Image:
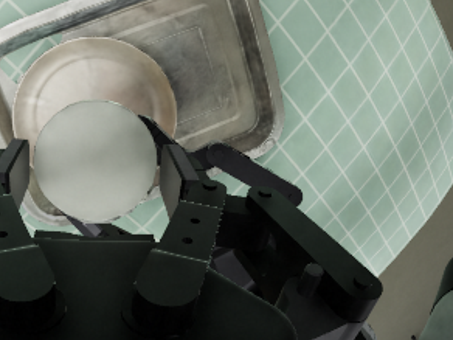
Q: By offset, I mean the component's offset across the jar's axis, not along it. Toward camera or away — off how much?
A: 15.4 mm toward the camera.

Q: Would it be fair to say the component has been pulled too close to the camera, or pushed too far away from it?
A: pulled

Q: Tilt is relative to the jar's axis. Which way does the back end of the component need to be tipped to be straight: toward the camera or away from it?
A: The back end needs to be tipped away from the camera.

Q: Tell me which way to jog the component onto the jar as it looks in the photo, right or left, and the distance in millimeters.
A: Left, 1.3 millimeters

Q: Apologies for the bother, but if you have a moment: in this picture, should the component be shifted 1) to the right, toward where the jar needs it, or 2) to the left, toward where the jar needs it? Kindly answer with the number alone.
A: 2

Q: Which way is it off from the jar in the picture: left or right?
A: Right
